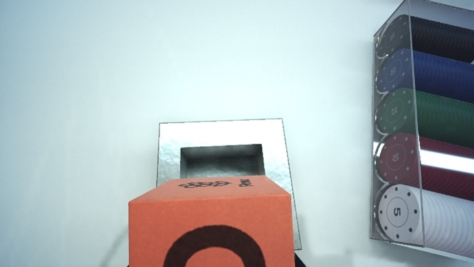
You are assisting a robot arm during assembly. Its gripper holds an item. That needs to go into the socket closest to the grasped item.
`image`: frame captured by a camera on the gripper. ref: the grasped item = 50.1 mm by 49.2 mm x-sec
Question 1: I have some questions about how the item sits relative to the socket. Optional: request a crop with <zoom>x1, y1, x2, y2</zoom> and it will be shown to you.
<zoom>140, 77, 330, 267</zoom>
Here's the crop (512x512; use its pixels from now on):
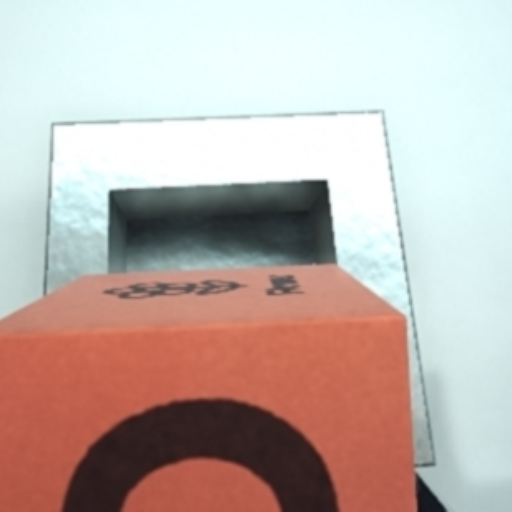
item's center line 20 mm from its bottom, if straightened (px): [215, 401]
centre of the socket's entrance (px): [225, 294]
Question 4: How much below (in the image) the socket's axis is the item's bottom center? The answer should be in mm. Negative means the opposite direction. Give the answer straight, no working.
21
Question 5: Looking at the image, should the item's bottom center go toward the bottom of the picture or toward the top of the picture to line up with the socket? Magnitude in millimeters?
21 mm up
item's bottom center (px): [215, 396]
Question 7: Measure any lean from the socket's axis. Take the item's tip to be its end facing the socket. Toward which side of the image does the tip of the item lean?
Right
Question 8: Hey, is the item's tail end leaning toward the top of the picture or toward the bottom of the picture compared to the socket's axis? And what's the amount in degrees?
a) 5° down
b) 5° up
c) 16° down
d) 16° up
c
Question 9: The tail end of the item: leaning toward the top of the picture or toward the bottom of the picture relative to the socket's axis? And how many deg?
16° down
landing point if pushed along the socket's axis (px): [215, 394]
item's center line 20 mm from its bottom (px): [210, 438]
